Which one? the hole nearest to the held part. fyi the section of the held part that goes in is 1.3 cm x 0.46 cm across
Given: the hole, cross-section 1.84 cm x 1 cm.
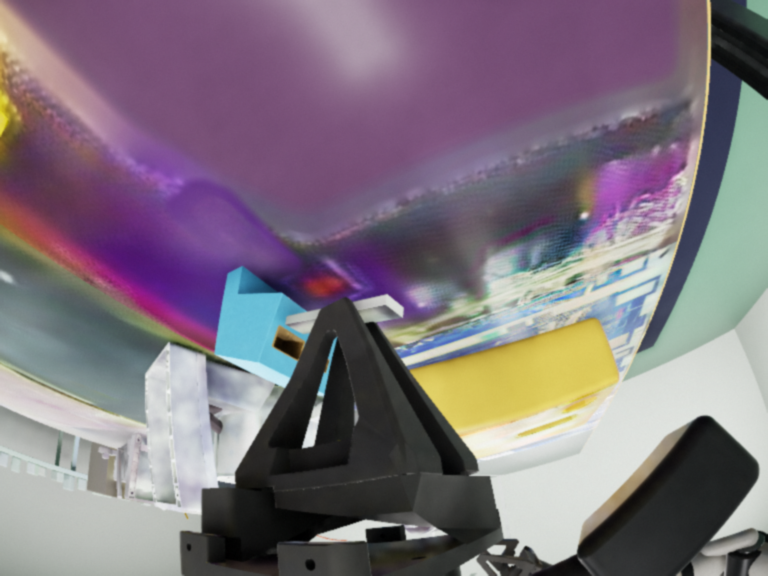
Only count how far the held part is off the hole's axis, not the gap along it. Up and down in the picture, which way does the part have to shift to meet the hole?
Down

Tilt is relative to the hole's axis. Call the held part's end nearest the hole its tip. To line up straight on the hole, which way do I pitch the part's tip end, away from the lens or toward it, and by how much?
Toward the lens, 2°

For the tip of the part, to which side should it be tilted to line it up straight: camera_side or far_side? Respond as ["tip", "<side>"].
["tip", "camera_side"]

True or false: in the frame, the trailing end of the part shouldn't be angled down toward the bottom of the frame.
False

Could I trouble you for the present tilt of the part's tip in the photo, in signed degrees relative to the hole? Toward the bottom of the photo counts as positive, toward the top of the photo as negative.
+9°

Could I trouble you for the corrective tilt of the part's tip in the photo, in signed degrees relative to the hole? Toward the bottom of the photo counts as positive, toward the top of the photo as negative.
-9°
